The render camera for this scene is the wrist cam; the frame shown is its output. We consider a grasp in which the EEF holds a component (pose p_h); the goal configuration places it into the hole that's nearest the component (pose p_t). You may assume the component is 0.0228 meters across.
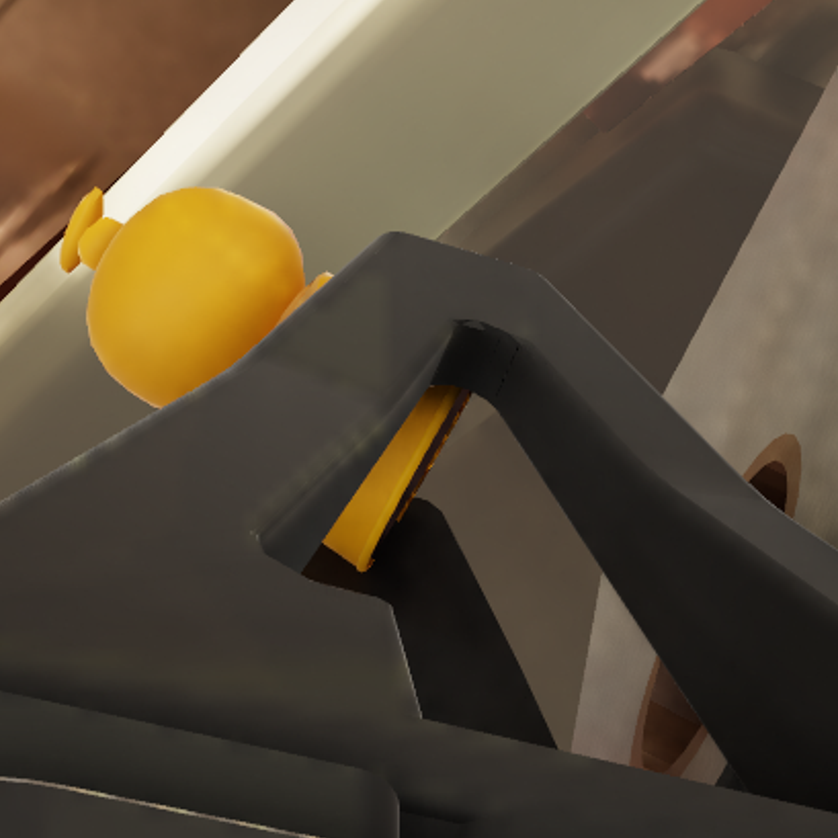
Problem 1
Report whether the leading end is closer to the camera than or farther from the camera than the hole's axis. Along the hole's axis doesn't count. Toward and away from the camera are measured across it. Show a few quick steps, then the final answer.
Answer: Leading end at (438, 443), hole at (713, 612)
Gap along the axis ≈ 25.3 mm
Pushed straight in, it lands at (719, 585)
Its miss has a component of 4.7 px farther from the camera
Scale that way ≈ 2.73 px/mm
Offset = 4.7 / 2.73 = 1.7 mm
Final answer: Farther
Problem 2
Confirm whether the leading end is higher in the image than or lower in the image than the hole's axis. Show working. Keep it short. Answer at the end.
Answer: Leading end at (438, 443), hole at (713, 612)
Gap along the axis ≈ 25.3 mm
Pushed straight in, it lands at (719, 585)
Its miss has a component of 27.8 px up in the image
Scale that way ≈ 13.03 px/mm
Offset = 27.8 / 13.03 = 2.1 mm
Final answer: Higher
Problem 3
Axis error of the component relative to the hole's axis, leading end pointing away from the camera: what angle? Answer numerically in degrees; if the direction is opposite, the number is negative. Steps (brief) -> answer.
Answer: If it were straight, the component would be seen about 88° from end-on
It's seen about 92° from end-on
Its back end leans 92 - 88 = 4° farther from the camera, so its leading end points closer to the camera
Final answer: -4
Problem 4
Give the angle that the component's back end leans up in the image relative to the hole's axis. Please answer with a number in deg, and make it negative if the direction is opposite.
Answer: 4
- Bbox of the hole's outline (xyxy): [641, 461, 787, 776]
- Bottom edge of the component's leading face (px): (364, 573)
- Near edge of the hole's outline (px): (748, 632)
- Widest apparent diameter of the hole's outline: 340 px
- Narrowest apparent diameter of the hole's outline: 71 px
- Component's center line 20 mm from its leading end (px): (230, 319)
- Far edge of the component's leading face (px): (442, 447)
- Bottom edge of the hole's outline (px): (645, 774)
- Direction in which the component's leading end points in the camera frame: [0.87, 0.48, -0.13]
